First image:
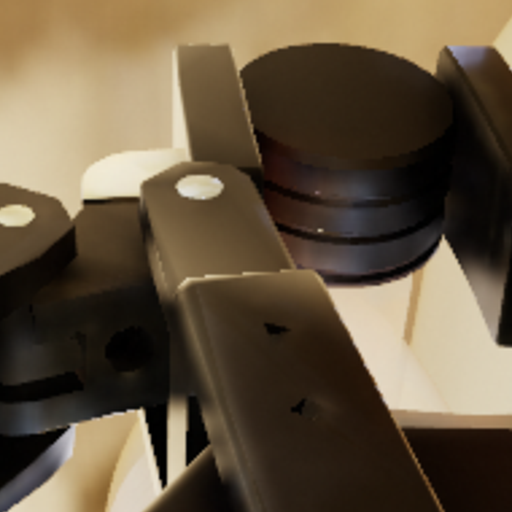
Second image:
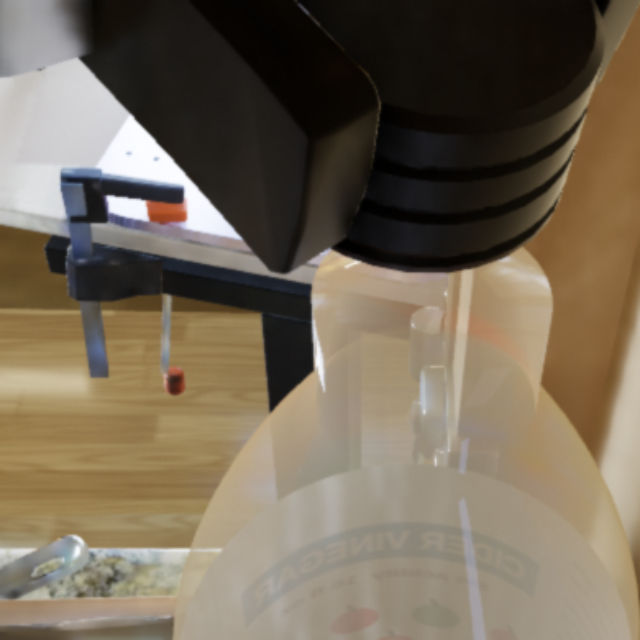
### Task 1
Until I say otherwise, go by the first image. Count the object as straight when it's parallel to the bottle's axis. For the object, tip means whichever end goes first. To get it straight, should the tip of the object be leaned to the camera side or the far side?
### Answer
Lean it 8° to the far side.
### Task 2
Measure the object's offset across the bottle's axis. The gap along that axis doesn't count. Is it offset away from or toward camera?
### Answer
Toward
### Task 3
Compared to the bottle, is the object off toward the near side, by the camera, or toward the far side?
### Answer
Toward the near side, 5.0 mm.
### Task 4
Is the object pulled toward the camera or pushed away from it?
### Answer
pulled
